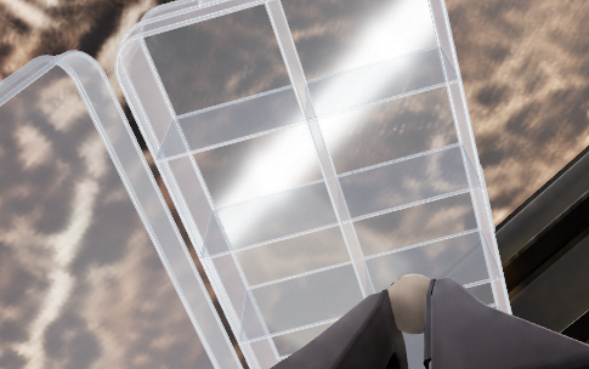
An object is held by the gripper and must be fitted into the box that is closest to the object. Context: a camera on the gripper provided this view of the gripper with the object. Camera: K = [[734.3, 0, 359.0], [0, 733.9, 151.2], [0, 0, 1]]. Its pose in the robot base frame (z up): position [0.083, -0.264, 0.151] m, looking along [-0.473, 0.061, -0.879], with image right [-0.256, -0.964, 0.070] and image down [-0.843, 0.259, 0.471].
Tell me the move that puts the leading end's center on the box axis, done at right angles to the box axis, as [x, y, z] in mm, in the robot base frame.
[4.6, -4.4, 0.0]
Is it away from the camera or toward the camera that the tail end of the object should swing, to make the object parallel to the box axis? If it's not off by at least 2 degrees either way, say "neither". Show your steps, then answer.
If it were straight, the object would be seen about 41° from end-on
It's seen about 12° from end-on
Its tail end leans 41 - 12 = 29° toward the camera, so its leading end points away from the camera
=> Away
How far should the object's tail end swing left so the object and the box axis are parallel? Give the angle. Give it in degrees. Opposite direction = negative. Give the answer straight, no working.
-4
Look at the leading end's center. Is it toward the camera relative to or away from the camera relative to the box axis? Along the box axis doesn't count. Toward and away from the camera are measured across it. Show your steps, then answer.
Leading end at (414, 301), box at (423, 250)
Gap along the axis ≈ 9.9 mm
Pushed straight in, it lands at (408, 272)
Its miss has a component of 17.6 px away from the camera
Scale that way ≈ 3.66 px/mm
Offset = 17.6 / 3.66 = 4.8 mm
=> Away
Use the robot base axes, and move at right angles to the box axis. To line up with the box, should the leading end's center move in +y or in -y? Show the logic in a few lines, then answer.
Move right ≈ 4.2 mm, along [-0.04, -1.00, 0.00]
Move away from the camera ≈ -4.8 mm, along [-1.00, 0.04, 0.00]
y: 4.2 × -1.0 + -4.8 × 0.04 = -4.4 mm
=> -y
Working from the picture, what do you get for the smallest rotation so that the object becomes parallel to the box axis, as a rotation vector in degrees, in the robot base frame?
[3, -30, 0]
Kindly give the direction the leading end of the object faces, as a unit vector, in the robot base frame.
[-0.49, -0.05, -0.87]
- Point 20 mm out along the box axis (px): (438, 312)
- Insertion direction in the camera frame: [-0.07, -0.47, 0.88]
